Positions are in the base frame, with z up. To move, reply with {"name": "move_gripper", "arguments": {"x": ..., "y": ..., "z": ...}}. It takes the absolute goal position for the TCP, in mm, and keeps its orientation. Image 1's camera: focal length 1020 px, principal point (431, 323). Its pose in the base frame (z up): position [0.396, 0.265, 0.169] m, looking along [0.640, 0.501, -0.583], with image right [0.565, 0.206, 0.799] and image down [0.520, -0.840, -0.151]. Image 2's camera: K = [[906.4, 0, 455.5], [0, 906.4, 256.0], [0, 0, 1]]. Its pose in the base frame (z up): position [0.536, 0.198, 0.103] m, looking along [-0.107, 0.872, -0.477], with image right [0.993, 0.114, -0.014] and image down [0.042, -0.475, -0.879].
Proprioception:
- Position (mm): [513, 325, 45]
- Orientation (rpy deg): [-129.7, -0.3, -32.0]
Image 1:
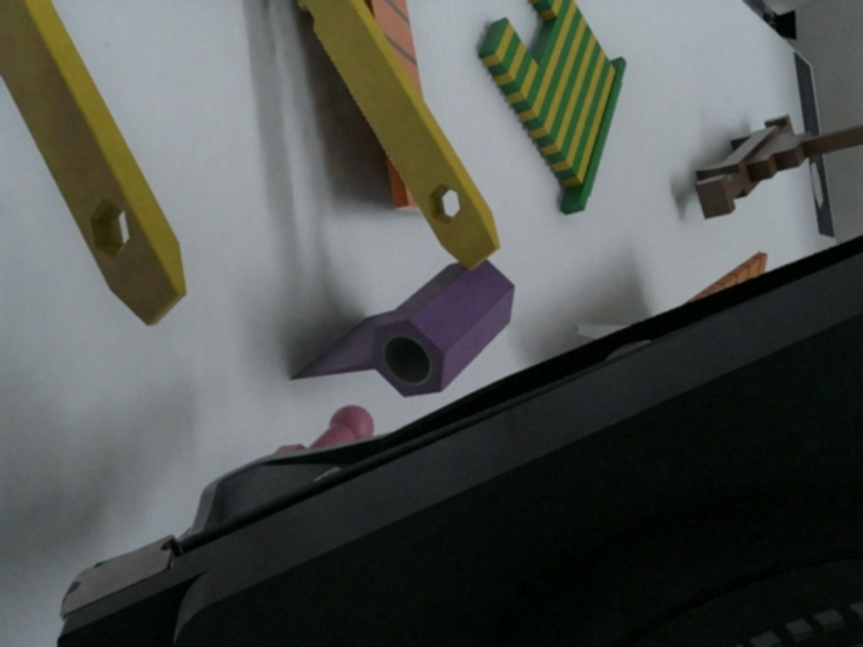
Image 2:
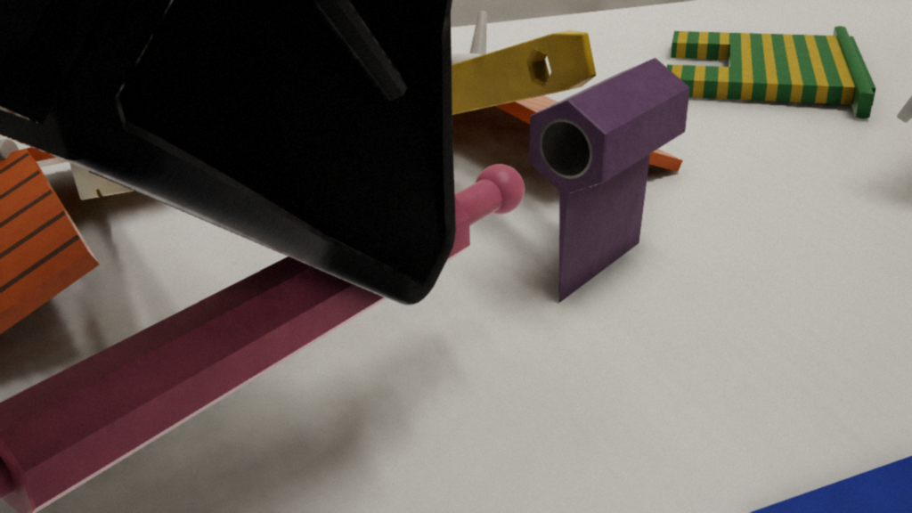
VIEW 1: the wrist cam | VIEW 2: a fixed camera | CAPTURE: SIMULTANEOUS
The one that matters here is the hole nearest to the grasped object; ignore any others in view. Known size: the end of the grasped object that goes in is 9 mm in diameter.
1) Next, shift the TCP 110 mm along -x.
{"name": "move_gripper", "arguments": {"x": 403, "y": 325, "z": 45}}
